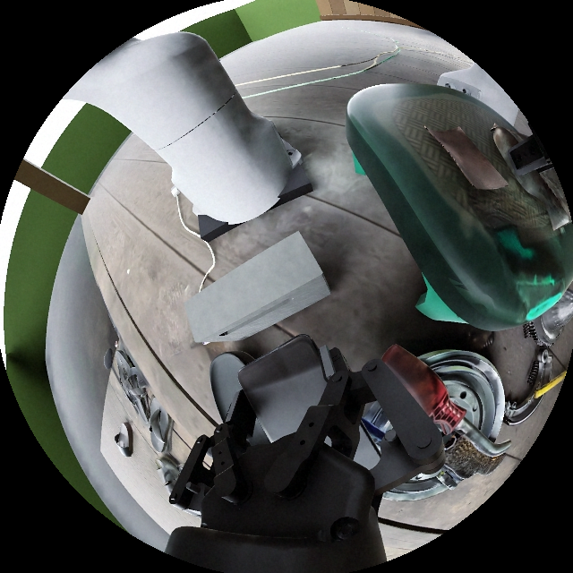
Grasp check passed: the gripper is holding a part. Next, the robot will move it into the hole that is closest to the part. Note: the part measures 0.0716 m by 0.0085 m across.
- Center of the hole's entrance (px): (254, 318)
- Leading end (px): (268, 352)
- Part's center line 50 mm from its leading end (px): (299, 408)
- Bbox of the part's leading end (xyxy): [237, 332, 303, 369]
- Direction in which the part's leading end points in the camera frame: [-0.47, -0.78, 0.41]
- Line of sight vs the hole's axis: 76°
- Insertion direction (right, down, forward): [-0.42, -0.85, 0.31]
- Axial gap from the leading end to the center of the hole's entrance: 31.7 mm
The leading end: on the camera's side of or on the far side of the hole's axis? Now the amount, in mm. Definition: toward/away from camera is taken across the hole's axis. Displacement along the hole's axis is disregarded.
Hard to tell from this view: somewhere between 17.0 mm to the camera's side and 2.0 mm to the camera's side. A closer look or another angle would help.
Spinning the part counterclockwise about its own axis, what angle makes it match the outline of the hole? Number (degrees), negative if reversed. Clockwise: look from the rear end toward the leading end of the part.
0
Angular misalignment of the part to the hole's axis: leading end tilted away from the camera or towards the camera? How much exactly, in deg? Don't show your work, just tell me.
Away, 7°
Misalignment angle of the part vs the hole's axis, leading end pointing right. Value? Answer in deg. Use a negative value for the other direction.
-3
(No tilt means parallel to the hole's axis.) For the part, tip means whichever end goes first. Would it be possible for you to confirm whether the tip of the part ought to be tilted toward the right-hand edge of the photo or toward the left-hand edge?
It ought to be tilted toward the right-hand edge.
